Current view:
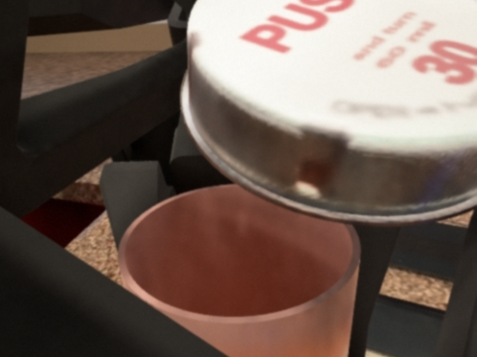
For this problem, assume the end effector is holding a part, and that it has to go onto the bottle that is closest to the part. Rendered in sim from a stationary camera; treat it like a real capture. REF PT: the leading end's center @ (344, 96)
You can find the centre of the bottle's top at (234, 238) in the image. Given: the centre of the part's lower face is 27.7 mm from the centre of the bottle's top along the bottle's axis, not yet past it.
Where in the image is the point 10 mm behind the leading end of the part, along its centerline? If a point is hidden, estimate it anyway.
(359, 46)
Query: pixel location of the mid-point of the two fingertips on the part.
(362, 80)
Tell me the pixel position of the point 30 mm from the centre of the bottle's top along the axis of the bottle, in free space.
(226, 99)
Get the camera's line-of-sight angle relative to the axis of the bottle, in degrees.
55.7 deg
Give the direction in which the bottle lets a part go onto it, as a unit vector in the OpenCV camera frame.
[0.12, 0.85, 0.51]
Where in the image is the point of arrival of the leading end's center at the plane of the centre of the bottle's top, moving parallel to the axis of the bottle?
(334, 225)
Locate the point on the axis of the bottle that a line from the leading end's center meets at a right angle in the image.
(227, 112)
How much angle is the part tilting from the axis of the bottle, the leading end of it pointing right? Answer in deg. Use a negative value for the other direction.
-7.8
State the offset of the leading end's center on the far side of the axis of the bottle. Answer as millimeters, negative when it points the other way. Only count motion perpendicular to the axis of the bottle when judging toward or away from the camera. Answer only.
+5.8
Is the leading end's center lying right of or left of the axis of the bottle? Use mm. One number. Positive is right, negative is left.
+20.5
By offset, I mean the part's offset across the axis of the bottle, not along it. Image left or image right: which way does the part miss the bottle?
Image right
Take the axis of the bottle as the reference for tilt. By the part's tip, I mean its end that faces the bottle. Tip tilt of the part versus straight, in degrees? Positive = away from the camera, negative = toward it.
+19.2°
